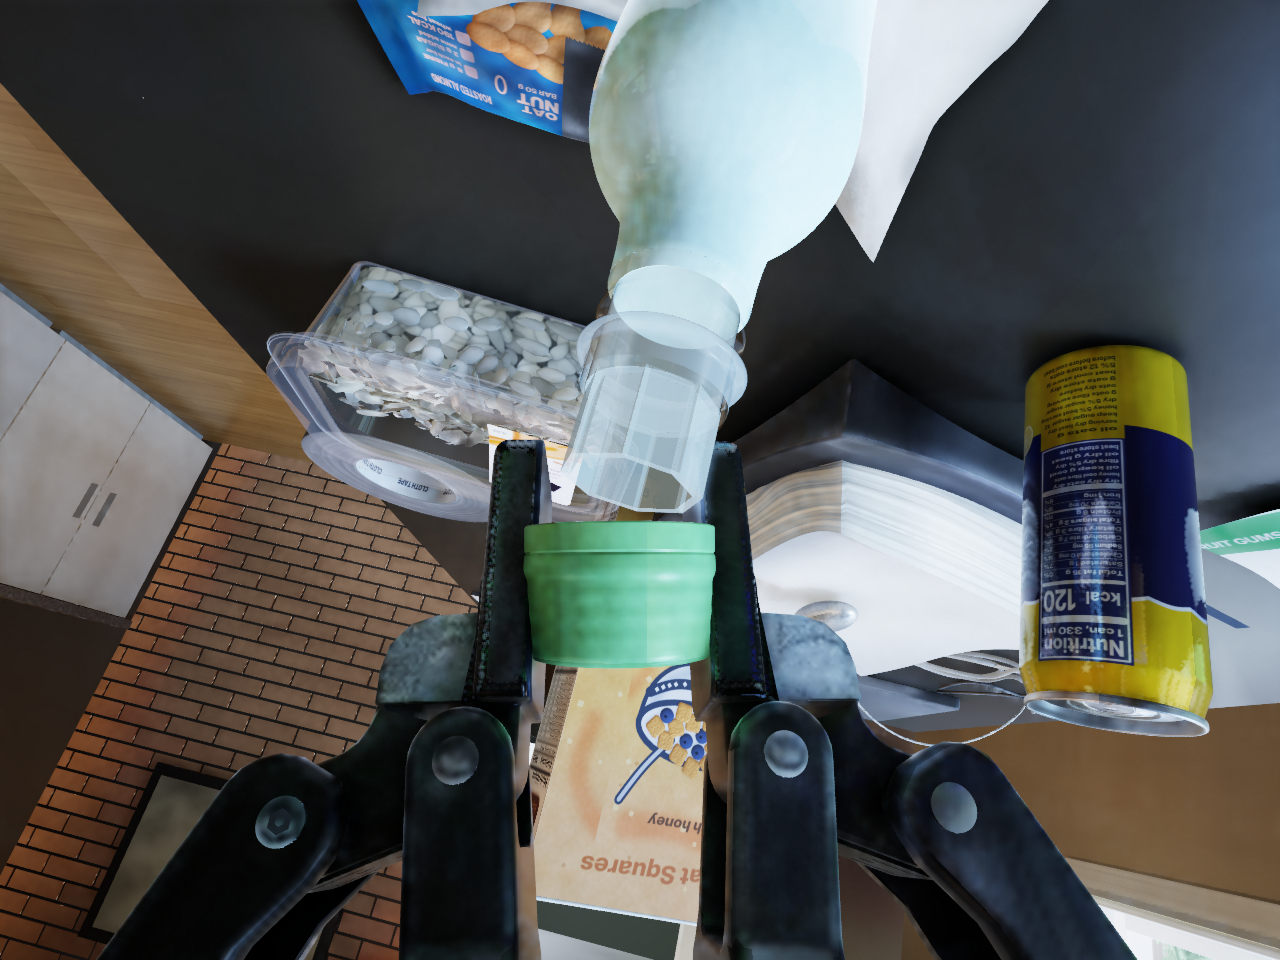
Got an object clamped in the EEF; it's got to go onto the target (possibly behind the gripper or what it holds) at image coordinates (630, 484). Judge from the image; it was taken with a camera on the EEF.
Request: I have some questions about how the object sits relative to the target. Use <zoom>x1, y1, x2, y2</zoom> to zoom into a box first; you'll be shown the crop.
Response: <zoom>470, 330, 840, 700</zoom>
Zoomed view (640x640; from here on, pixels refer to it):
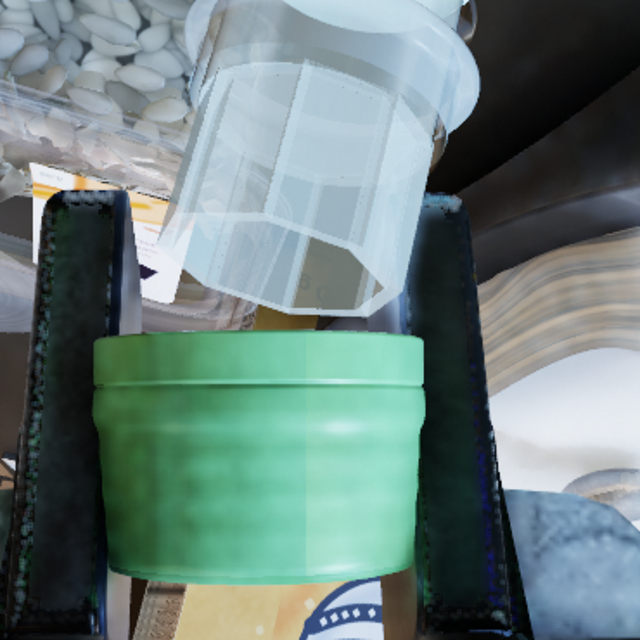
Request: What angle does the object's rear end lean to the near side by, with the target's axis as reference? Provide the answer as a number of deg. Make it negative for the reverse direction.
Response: -14
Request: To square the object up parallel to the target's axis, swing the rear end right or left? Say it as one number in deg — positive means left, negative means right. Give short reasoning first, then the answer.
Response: Leading end at (259, 340)
10 mm back along its center line: (259, 468)
If it were straight, that would be at (227, 461)
The difference has a component of 33.0 px right
At about 12.92 px/mm, that's 33.0 / 12.92 = 2.6 mm
Its rear end leans asin(2.6 / 10) = 15° that way, so its leading end points left
So: 15
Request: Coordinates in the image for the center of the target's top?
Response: (277, 267)
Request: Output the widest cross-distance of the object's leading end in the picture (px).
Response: 328
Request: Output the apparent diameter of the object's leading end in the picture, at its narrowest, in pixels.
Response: 20
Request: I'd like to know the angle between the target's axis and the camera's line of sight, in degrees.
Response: 69
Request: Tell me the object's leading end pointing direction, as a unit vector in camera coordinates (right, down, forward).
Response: [-0.01, -0.99, 0.13]
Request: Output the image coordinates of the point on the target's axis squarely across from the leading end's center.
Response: (257, 342)
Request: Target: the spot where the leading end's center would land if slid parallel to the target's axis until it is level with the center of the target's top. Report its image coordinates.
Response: (278, 265)
